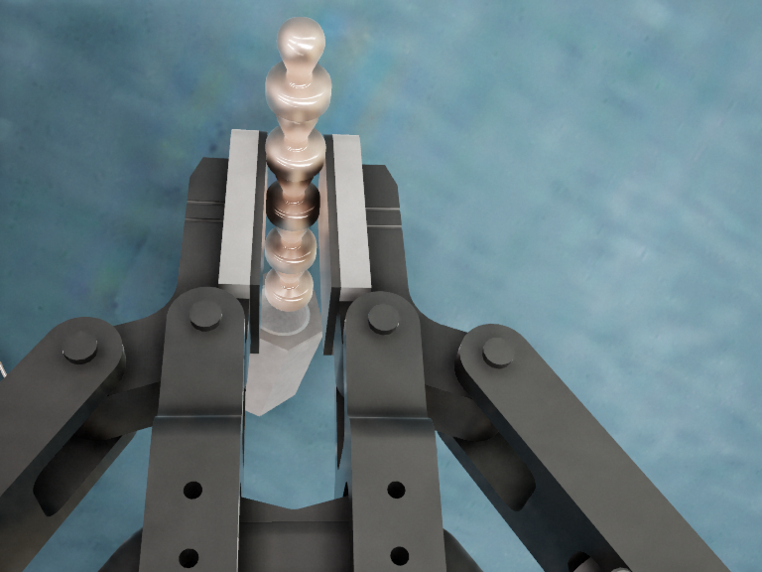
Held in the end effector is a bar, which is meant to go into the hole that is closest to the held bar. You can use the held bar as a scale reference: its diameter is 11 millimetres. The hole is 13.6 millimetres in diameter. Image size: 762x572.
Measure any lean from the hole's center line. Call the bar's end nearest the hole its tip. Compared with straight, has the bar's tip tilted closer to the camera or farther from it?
Farther from the camera.

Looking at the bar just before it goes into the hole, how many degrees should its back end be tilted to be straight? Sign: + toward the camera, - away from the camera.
-13°

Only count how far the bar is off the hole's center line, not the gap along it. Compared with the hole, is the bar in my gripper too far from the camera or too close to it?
It's too far from the camera.

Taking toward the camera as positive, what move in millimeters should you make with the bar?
0.9 mm

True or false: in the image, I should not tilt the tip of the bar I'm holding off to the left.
False

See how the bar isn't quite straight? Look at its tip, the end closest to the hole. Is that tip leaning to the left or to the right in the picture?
Right

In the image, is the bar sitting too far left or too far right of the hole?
Right

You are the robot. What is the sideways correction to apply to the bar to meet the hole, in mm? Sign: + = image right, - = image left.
-0.7 mm
